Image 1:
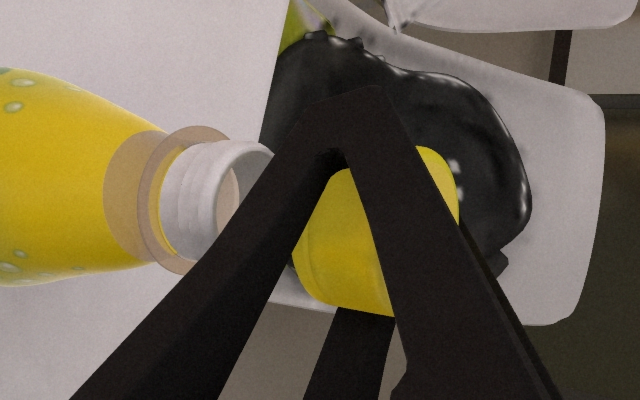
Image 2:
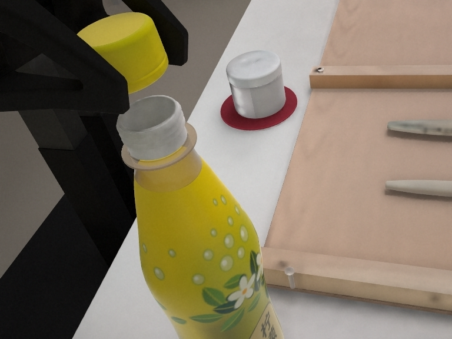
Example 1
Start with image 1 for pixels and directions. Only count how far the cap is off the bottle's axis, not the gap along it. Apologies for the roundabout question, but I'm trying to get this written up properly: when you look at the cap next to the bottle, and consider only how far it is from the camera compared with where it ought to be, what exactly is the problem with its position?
It's too far from the camera
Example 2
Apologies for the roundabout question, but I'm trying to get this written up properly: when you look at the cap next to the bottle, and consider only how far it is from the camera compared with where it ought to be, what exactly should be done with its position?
Move it closer to the camera
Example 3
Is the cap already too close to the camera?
No
